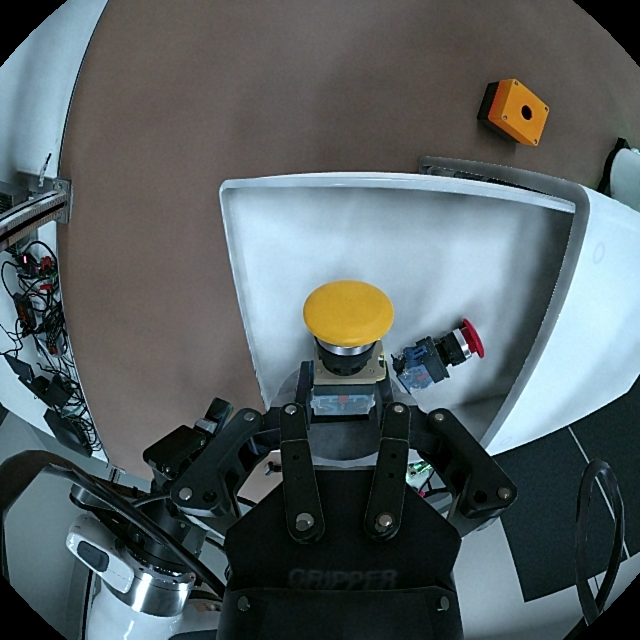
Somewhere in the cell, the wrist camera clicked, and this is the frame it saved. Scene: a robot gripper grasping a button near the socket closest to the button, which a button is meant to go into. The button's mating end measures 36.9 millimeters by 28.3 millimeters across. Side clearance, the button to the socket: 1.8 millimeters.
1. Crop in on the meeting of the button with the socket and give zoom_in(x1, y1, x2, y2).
zoom_in(250, 230, 490, 470)
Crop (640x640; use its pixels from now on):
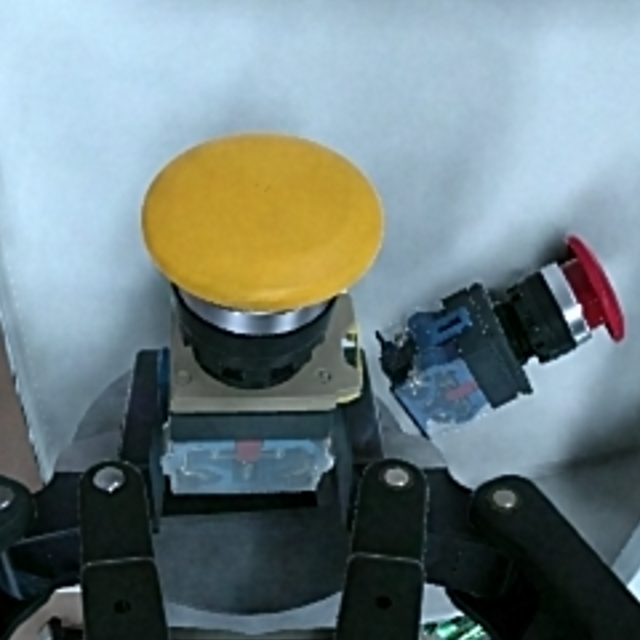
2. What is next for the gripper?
Swing the button's back end 9.4° to the far side, pivoting on its leading end. Turn it 3.8° counterclockwise, as seen from its back end. Then guide it straight in.
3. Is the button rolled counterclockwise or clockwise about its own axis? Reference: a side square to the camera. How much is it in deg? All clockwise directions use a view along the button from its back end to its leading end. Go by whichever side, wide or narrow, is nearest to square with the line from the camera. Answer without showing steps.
counterclockwise, 6.4°
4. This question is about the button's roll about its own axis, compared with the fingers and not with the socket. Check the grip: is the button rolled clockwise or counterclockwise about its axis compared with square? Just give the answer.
counterclockwise
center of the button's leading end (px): (241, 444)
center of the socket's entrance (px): (242, 457)
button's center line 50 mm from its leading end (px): (252, 311)
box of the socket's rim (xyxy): [156, 404, 336, 516]
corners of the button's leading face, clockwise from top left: (174, 395), (303, 394), (313, 495), (172, 498)
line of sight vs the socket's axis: 37.8°
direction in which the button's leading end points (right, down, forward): [0.02, 0.71, 0.71]
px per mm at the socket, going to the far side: 3.2
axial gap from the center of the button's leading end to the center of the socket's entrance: 5 mm
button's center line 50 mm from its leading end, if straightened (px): (252, 280)
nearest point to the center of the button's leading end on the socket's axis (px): (243, 445)
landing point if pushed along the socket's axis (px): (240, 456)
